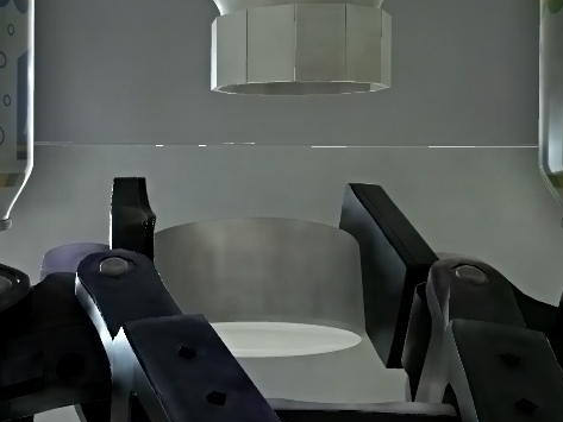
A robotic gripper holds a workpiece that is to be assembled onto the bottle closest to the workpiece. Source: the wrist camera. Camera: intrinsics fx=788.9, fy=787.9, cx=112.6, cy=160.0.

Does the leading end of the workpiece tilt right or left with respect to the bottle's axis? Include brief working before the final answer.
Leading end at x=246, y=249
10 mm back along its center line: x=248, y=298
If it were straight, that would be at x=245, y=298
The difference has a component of 3.0 px right
At about 5.02 px/mm, that's 3.0 / 5.02 = 0.6 mm
Its back end leans asin(0.6 / 10) = 3° that way, so its leading end points left
Answer: Left

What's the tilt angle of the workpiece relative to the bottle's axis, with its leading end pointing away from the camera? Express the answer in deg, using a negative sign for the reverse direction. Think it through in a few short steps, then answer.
If it were straight, the workpiece would be seen about 97° from end-on
It's seen about 74° from end-on
Its back end leans 97 - 74 = 23° toward the camera, so its leading end points away from the camera
Answer: 23

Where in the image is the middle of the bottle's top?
x=298, y=89

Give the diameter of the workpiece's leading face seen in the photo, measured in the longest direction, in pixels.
220 px

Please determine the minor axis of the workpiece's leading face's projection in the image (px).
59 px

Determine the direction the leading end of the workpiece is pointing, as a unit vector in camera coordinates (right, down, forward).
[0.03, -0.93, 0.37]

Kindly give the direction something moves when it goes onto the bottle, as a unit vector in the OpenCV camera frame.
[0.01, -1.00, -0.01]

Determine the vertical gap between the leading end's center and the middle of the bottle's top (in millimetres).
33.8 mm

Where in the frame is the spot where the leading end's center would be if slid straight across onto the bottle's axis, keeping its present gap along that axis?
x=296, y=243

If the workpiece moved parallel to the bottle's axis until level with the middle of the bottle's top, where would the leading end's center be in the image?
x=247, y=84

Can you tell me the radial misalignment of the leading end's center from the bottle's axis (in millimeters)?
17.9 mm
